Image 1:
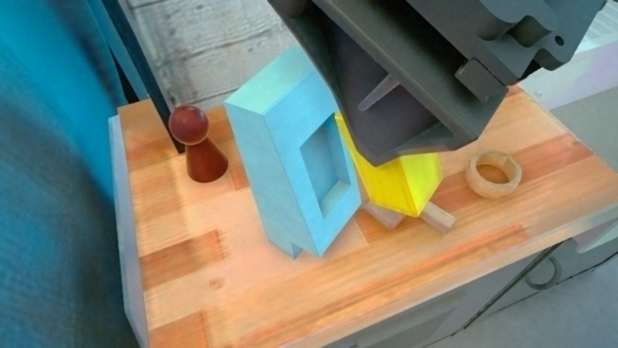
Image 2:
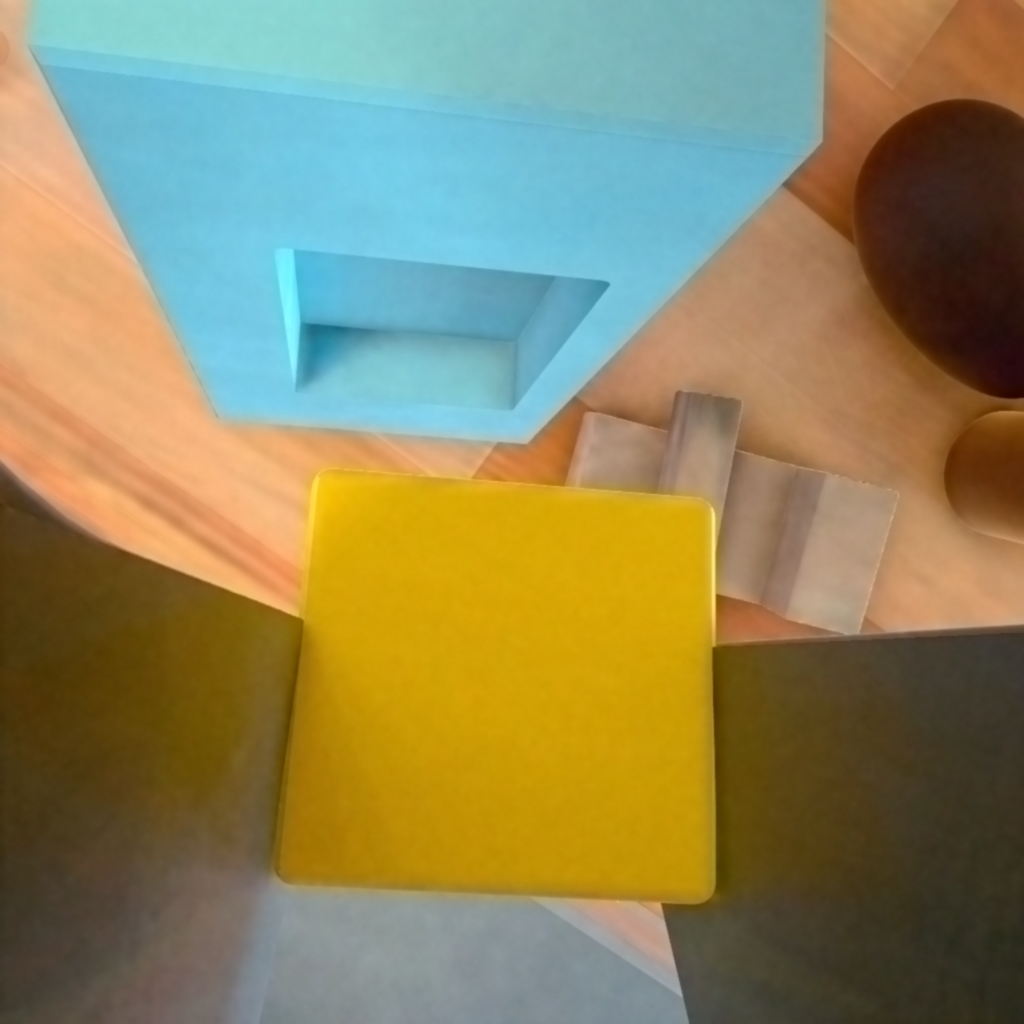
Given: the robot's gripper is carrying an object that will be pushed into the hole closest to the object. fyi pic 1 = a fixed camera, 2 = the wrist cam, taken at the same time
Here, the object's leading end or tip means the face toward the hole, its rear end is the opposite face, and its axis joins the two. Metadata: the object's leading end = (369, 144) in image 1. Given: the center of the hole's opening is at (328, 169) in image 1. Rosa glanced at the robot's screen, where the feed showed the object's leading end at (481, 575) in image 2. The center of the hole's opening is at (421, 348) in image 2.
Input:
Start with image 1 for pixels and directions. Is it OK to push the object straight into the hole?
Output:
No. Swing the object's rear end 5° toward the bottom of the picture and 8° away from the viewer, pivoting on its leading end. Twist it 3° clockwise, as seen from its rear end. Move the object 20 mm toward the bottom of the picture and 17 mm away from the viewer. Then slide it straight in.
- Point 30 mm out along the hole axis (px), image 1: (372, 186)
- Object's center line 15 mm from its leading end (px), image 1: (395, 150)
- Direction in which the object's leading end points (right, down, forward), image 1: [-0.70, -0.22, 0.68]
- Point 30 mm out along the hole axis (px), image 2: (405, 602)
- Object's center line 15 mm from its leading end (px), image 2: (472, 735)
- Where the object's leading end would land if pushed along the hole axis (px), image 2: (497, 289)
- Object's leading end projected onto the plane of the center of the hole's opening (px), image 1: (325, 130)
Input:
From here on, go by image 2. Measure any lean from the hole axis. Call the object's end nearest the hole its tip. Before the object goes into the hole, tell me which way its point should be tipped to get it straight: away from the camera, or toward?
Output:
Toward
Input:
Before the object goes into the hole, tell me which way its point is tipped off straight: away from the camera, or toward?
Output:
Away
